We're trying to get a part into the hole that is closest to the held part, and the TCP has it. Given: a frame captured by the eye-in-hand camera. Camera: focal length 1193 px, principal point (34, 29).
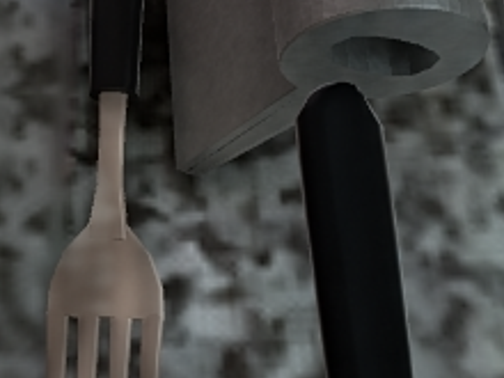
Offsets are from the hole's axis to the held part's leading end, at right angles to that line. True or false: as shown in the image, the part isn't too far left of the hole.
False
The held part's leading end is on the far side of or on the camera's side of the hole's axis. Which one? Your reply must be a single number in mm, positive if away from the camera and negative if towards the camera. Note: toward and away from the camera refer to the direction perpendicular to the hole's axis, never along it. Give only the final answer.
-3
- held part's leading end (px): (334, 91)
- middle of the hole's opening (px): (382, 56)
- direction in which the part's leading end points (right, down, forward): [0.00, -0.88, 0.47]
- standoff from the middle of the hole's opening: 7 mm
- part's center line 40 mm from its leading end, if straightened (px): (364, 319)
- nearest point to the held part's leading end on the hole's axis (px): (388, 92)
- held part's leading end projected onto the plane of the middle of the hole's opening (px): (330, 56)
